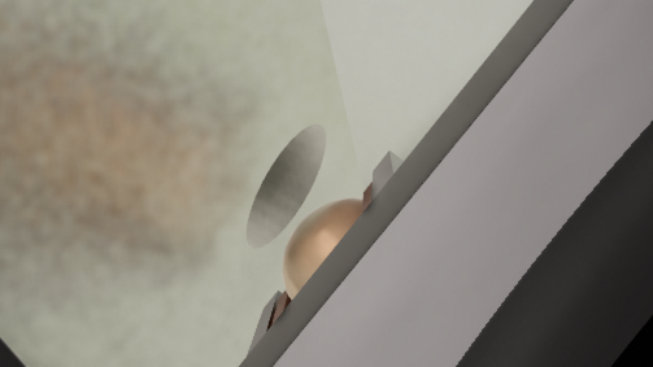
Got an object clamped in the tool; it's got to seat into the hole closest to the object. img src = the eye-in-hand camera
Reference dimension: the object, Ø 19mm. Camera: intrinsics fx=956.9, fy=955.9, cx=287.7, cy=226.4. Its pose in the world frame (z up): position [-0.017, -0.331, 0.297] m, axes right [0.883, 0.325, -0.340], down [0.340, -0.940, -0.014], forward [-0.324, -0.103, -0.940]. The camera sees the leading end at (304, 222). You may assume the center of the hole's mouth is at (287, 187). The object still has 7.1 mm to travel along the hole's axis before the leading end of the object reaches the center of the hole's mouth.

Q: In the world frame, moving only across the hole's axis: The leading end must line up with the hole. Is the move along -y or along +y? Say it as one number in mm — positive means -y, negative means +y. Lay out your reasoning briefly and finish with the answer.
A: Move toward the bottom of the picture ≈ -3.2 mm, along [-0.15, -0.98, 0.13]
Move to the far side ≈ 6.9 mm, along [-0.02, -0.13, -0.99]
y: -3.2 × -0.98 + 6.9 × -0.13 = 2.2 mm
Answer: -2.2
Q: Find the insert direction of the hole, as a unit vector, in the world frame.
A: [-0.99, 0.15, 0.00]
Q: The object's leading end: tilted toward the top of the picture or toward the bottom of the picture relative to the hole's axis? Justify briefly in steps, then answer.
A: Leading end at (304, 222)
10 mm back along its center line: (354, 270)
If it were straight, that would be at (364, 256)
The difference has a component of 16.5 px toward the bottom of the picture
At about 7.28 px/mm, that's 16.5 / 7.28 = 2.3 mm
Its back end leans asin(2.3 / 10) = 13° that way, so its leading end points toward the top of the picture
Answer: Up
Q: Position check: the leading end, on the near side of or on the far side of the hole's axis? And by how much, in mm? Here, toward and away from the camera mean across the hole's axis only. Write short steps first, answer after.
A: Leading end at (304, 222), hole at (287, 187)
Gap along the axis ≈ 7.1 mm
Pushed straight in, it lands at (263, 198)
Its miss has a component of 15.6 px to the near side
Scale that way ≈ 2.28 px/mm
Offset = 15.6 / 2.28 = 6.8 mm
Answer: Near side, 6.8 mm
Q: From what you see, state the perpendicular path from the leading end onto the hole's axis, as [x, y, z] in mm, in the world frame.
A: [0.3, 2.2, -7.2]
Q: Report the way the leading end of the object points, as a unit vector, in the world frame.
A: [-0.93, 0.37, -0.05]
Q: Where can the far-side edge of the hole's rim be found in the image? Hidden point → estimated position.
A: (305, 198)
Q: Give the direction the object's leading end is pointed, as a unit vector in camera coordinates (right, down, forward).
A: [-0.68, -0.66, 0.31]
